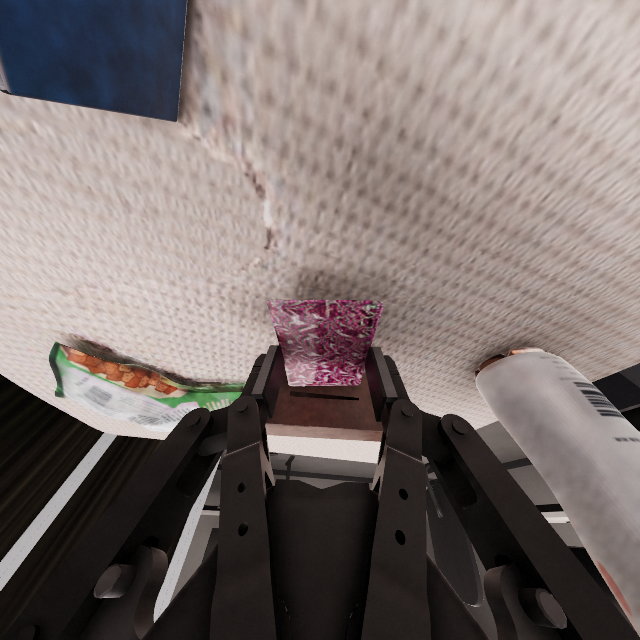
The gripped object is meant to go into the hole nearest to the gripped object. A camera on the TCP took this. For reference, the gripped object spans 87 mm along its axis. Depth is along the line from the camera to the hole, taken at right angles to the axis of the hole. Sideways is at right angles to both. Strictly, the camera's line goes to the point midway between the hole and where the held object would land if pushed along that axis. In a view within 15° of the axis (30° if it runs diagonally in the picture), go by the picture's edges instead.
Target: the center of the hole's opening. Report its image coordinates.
(325, 397)
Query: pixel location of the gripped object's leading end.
(324, 385)
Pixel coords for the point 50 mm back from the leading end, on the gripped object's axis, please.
(324, 347)
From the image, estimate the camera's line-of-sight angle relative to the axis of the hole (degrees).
28°
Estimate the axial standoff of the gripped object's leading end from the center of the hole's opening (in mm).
13.7 mm
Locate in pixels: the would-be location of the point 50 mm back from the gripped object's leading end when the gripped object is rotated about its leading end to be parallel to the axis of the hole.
(340, 346)
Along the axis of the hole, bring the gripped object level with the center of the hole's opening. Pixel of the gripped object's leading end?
(321, 393)
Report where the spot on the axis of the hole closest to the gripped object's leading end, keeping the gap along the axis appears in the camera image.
(328, 389)
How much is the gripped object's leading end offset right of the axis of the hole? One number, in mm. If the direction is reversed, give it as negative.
-4.3
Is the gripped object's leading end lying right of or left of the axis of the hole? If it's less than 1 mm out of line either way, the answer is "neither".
Left
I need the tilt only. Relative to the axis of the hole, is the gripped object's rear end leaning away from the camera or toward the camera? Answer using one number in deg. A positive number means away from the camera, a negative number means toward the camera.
-7
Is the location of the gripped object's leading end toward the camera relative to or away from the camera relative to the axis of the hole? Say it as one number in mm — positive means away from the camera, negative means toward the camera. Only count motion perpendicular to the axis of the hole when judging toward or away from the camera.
+1.0
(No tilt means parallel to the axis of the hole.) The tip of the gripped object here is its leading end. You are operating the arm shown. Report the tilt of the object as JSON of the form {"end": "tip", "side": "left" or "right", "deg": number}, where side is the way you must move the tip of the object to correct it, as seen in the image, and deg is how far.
{"end": "tip", "side": "left", "deg": 10}
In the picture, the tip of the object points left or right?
right
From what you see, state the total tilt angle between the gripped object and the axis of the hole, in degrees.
12°
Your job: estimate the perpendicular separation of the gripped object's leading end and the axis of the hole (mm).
4.4 mm
